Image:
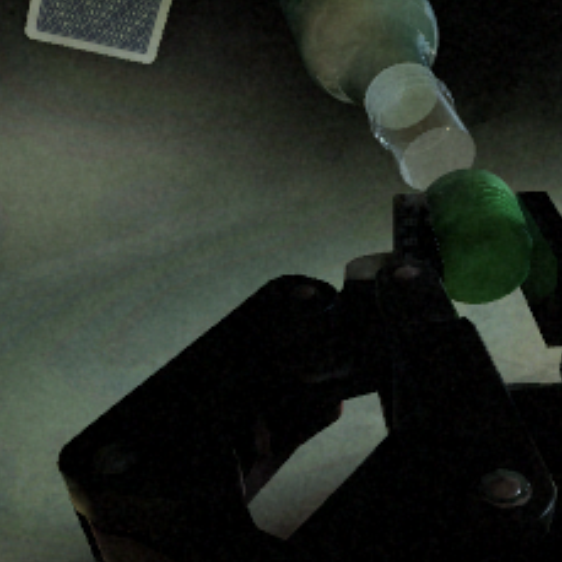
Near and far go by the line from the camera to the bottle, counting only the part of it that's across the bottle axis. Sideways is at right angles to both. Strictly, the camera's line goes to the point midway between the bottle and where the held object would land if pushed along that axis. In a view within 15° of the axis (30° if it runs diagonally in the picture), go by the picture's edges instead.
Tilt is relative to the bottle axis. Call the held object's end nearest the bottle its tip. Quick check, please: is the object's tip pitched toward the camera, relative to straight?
No

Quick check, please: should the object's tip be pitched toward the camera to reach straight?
Yes

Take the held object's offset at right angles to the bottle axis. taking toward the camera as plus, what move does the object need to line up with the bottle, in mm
+7 mm

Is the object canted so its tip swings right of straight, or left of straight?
Right
